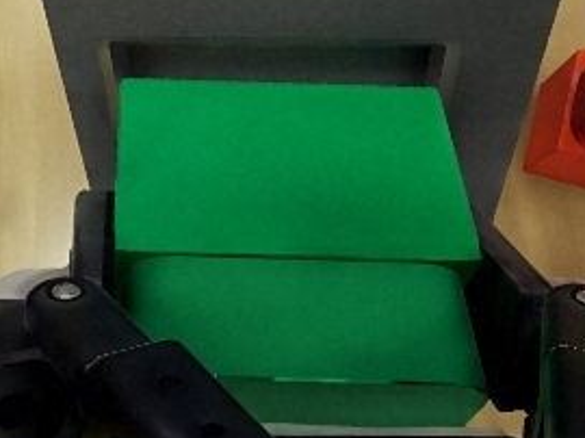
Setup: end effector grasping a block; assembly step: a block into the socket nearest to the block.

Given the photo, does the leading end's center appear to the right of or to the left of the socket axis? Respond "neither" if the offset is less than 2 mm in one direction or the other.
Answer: neither
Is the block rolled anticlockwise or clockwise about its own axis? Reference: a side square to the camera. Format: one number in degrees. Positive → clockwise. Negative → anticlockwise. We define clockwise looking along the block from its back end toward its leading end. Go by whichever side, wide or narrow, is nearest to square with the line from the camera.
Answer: 11
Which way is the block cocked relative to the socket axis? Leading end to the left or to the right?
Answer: left
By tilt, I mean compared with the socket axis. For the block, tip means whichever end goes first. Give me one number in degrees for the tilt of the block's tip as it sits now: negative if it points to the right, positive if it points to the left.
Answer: +6°
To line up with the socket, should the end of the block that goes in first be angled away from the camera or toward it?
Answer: away
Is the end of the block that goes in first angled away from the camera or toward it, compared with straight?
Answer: toward
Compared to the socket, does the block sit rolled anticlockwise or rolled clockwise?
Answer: clockwise
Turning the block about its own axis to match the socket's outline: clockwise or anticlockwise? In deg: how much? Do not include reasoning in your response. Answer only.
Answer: 8° anticlockwise
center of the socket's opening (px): (271, 103)
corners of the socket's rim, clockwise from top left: (107, 41), (447, 44), (424, 161), (128, 151)
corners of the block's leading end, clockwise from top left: (120, 77), (439, 87), (398, 174), (119, 166)
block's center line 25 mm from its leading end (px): (279, 234)
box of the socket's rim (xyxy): [107, 41, 447, 161]
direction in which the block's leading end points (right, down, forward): [0.02, -0.76, 0.64]
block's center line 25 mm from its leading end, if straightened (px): (264, 228)
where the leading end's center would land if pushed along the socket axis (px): (269, 104)
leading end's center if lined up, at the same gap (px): (270, 128)
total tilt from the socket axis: 8°
